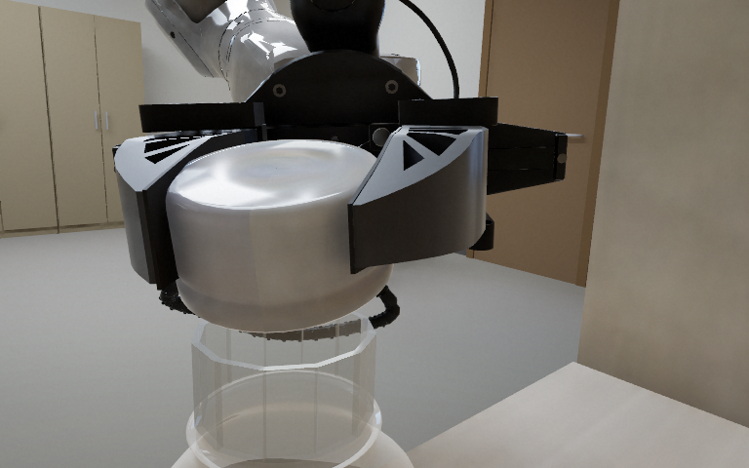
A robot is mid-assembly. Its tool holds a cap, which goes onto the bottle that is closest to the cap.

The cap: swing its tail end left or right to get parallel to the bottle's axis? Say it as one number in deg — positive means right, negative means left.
6
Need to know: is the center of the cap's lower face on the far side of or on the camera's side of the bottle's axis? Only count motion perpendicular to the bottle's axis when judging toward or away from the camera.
Far side
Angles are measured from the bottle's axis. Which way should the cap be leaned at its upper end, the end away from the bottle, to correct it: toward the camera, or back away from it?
Back away from it
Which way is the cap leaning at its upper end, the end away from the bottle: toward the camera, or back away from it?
Toward the camera
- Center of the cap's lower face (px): (289, 268)
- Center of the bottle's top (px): (287, 328)
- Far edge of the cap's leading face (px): (286, 223)
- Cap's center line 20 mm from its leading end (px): (276, 172)
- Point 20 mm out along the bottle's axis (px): (287, 229)
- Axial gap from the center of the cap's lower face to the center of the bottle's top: 12 mm
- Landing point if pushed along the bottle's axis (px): (289, 325)
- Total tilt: 17 degrees
